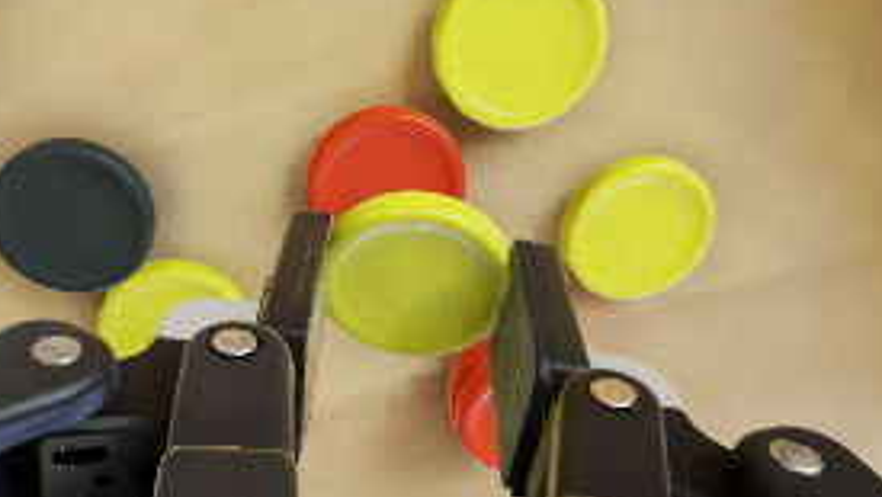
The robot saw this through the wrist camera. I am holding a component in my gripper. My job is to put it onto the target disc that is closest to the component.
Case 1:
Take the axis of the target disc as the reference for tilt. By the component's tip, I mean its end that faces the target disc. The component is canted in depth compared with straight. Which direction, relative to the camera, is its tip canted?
Toward the camera
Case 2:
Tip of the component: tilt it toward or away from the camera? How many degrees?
Away, 8°
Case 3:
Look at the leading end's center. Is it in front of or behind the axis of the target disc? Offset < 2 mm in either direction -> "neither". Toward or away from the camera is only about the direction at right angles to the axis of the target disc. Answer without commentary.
neither
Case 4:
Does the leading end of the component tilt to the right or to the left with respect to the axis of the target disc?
Right
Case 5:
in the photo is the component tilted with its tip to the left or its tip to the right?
right
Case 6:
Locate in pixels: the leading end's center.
(415, 267)
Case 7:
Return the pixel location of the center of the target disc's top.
(387, 191)
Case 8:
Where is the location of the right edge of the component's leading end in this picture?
(512, 253)
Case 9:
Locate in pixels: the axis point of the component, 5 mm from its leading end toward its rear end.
(414, 288)
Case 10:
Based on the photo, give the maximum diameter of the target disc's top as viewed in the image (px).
163
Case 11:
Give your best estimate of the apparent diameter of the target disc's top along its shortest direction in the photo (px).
147
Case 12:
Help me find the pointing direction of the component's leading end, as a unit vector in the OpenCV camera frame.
[0.10, -0.67, 0.74]
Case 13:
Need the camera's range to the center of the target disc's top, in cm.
17.0 cm
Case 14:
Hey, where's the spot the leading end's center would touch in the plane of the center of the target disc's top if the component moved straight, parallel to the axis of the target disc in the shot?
(391, 190)
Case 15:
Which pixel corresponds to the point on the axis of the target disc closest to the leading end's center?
(411, 269)
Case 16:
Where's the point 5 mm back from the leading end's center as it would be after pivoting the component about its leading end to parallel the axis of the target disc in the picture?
(420, 283)
